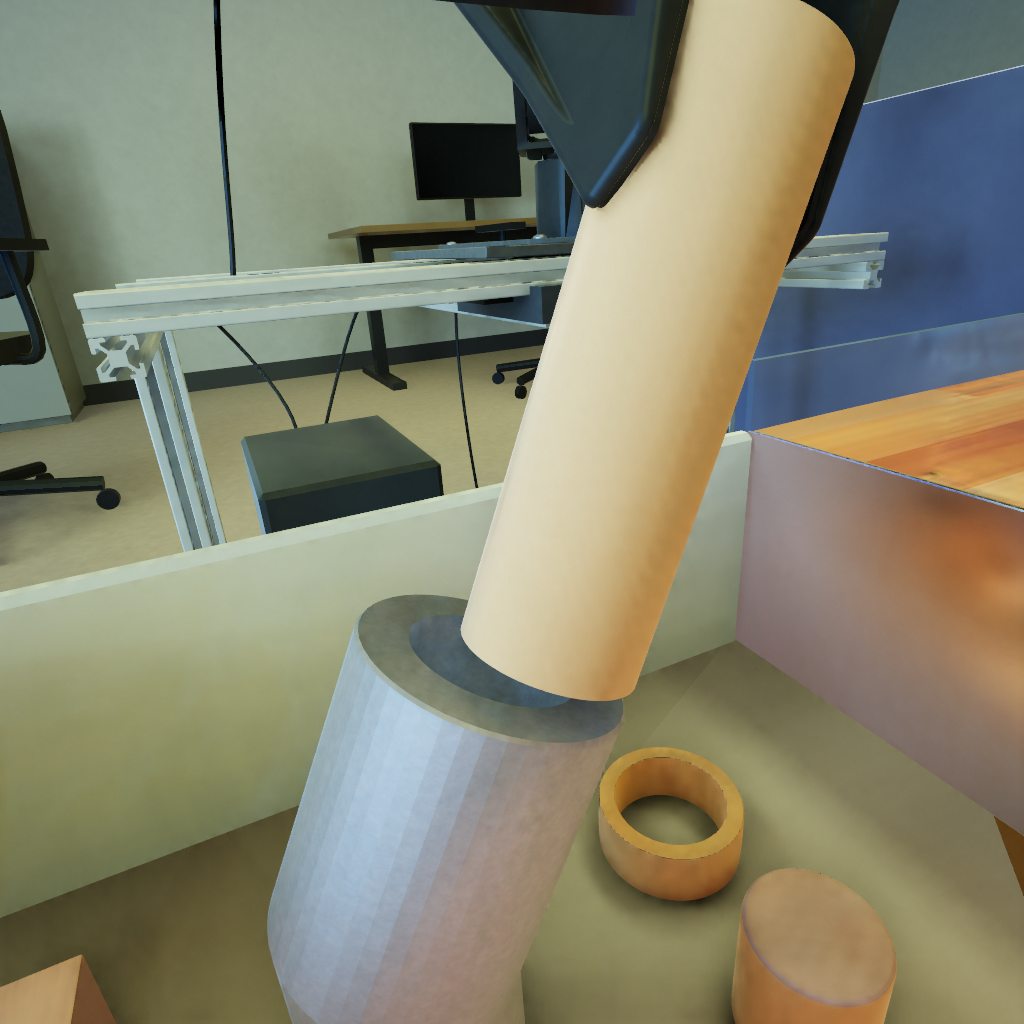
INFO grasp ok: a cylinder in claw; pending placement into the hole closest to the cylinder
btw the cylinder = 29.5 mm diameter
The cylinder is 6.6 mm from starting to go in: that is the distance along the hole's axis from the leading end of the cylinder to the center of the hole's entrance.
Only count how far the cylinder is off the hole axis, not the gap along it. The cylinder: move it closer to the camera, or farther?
Farther

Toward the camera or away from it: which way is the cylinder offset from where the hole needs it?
Toward
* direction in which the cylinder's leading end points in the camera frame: [-0.28, 0.94, 0.18]
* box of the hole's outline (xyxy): [408, 614, 576, 707]
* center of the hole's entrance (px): [493, 656]
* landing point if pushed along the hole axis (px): [534, 686]
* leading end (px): [548, 651]
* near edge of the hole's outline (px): [475, 694]

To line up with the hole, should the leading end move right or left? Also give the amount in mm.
left, 8.3 mm

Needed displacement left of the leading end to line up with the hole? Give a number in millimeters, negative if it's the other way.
8.3
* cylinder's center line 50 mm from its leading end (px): [646, 348]
